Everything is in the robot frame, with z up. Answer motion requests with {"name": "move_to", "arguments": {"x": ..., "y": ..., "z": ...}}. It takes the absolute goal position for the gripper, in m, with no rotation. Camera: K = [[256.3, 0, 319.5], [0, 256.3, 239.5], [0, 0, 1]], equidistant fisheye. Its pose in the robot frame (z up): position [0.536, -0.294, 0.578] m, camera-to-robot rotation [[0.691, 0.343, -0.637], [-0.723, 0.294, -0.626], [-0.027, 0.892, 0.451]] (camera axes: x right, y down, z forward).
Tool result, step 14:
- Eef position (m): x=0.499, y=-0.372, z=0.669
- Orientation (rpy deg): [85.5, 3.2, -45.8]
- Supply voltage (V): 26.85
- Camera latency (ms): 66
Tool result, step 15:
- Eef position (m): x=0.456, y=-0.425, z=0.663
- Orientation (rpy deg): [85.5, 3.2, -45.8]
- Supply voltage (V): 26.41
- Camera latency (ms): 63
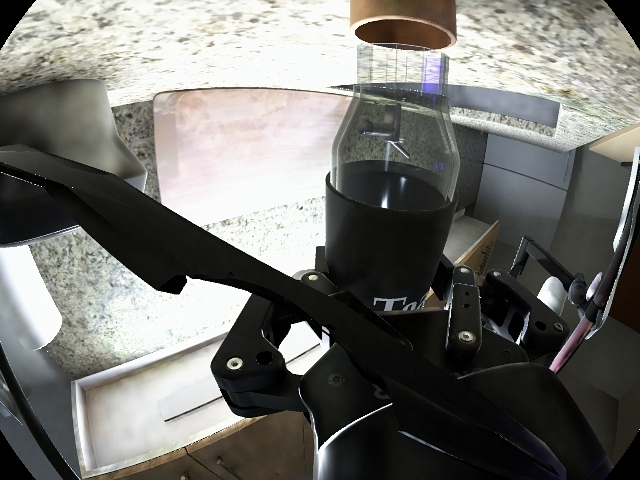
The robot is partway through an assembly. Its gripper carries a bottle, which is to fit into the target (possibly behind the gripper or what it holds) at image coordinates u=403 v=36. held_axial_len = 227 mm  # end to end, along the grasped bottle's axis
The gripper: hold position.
{"name": "move_to", "arguments": {"x": 0.456, "y": -0.425, "z": 0.663}}
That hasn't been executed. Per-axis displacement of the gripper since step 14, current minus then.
x=-0.043, y=-0.053, z=-0.006
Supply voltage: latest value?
26.41 V
